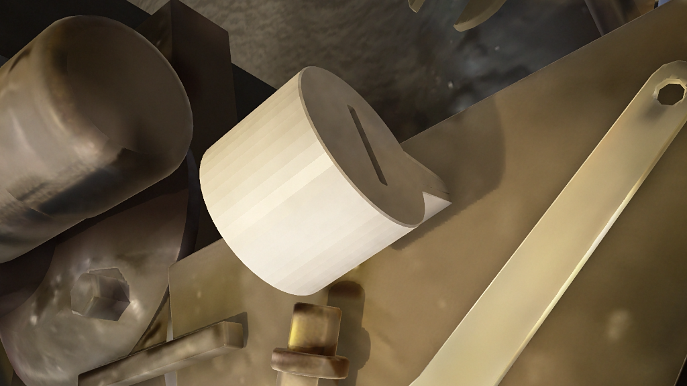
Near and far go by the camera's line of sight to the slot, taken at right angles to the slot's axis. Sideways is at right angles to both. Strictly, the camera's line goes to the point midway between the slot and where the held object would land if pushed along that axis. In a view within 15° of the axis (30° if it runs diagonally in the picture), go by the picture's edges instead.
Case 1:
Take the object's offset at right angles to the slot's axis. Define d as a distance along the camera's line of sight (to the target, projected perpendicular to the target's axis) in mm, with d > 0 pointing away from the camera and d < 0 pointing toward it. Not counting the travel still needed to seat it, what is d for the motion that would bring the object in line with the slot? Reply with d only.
12.2
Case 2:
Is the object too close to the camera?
Yes.
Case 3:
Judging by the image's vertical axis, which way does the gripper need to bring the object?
Down
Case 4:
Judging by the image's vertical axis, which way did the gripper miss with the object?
Up
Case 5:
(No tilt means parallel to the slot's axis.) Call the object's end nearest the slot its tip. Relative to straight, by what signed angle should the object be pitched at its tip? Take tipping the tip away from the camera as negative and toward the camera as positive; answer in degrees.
-19°
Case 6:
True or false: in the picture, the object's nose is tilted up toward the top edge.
False
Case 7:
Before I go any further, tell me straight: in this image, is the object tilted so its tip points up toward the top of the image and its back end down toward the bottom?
No
